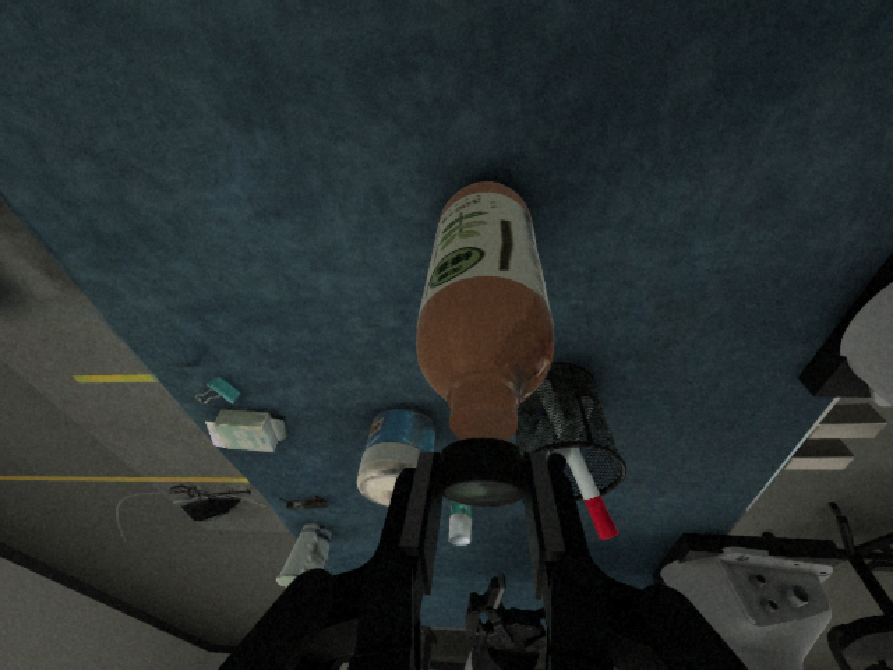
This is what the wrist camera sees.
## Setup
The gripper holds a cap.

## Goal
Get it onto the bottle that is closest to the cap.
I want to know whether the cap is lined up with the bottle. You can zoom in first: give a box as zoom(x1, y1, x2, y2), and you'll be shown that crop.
zoom(400, 350, 570, 520)
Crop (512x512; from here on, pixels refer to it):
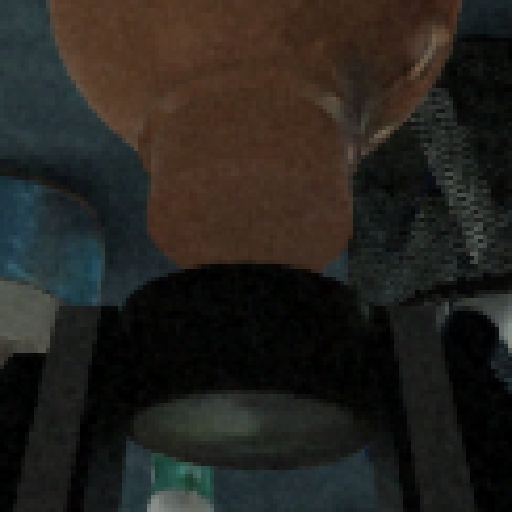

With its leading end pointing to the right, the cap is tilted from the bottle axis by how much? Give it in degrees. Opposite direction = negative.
0
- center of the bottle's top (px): (250, 227)
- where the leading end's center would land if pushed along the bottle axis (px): (245, 240)
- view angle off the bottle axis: 53 degrees
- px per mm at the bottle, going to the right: 8.0
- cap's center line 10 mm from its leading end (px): (244, 394)
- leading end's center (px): (245, 311)

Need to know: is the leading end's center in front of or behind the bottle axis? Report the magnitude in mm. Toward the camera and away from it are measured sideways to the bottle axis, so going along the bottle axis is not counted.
2.9 mm behind

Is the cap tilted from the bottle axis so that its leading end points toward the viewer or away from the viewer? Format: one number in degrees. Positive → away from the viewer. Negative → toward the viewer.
-9

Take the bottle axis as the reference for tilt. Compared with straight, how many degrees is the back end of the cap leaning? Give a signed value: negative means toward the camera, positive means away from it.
+9°
